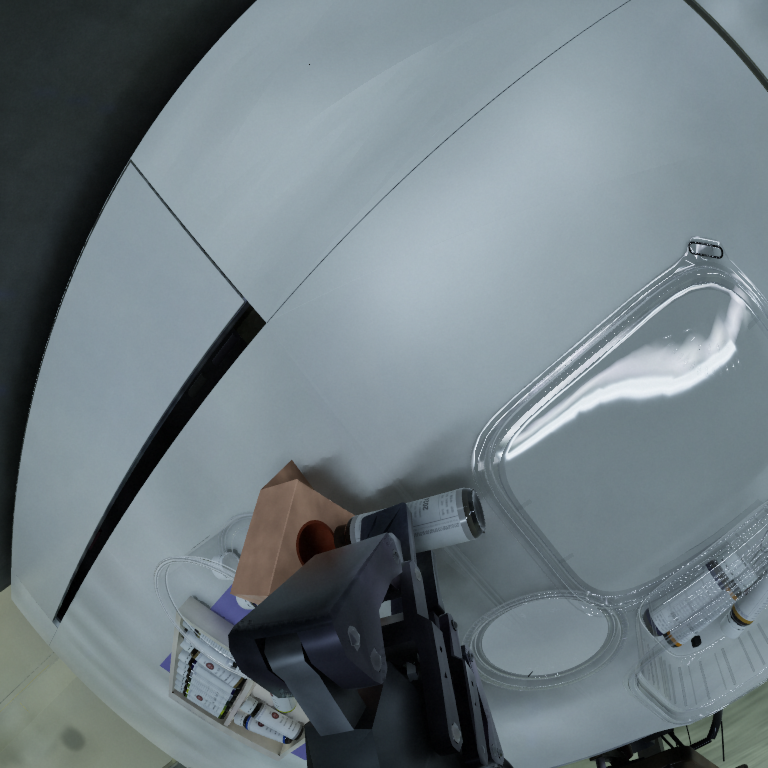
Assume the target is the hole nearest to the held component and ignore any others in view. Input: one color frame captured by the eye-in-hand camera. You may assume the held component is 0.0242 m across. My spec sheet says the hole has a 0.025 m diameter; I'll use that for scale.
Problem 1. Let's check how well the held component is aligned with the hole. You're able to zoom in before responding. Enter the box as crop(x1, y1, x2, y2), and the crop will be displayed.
crop(220, 440, 470, 690)
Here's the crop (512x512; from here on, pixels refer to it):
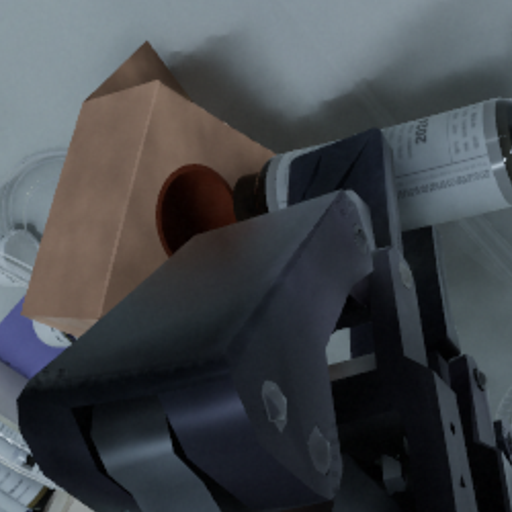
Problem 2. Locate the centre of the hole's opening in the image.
(201, 221)
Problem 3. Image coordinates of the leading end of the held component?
(253, 209)
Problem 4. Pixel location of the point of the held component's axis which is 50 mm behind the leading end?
(444, 167)
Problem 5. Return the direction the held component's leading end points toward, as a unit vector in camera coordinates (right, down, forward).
[-0.89, 0.34, 0.31]
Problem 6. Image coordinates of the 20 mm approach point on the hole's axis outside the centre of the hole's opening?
(262, 212)
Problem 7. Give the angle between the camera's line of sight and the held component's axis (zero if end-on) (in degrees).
60°
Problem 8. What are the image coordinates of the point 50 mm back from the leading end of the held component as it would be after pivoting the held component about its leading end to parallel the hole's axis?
(426, 179)
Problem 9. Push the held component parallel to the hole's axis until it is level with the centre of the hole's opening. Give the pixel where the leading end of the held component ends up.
(238, 211)
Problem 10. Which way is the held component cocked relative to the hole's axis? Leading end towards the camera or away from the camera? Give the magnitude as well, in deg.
towards, 13°
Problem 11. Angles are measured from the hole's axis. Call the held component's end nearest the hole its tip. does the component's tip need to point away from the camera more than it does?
yes
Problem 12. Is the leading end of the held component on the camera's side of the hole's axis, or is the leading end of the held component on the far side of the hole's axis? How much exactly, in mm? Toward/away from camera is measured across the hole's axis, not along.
far side, 13 mm
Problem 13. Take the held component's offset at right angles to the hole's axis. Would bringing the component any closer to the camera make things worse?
No
